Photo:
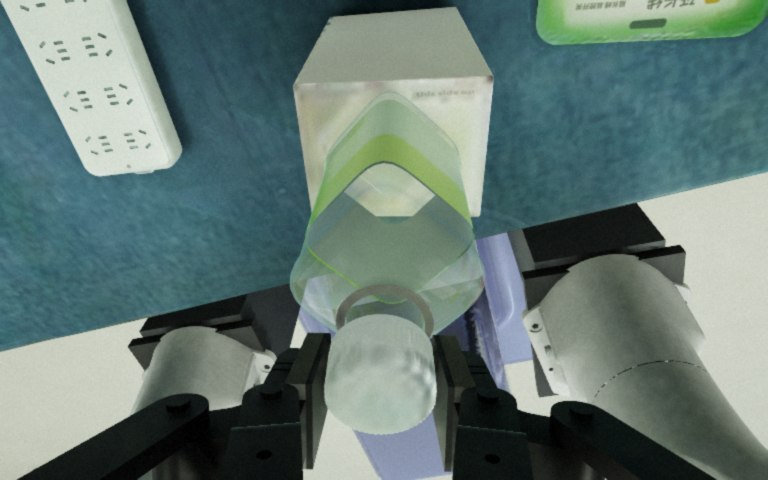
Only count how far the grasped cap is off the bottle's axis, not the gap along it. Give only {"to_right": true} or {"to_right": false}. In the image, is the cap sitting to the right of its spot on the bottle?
{"to_right": false}

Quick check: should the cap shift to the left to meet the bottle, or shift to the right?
It should shift to the right.

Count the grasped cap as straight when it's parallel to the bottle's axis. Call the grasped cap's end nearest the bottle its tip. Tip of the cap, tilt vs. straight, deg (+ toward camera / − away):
-3°

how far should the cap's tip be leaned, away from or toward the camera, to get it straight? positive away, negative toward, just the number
-3°

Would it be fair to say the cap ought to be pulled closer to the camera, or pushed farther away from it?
pulled
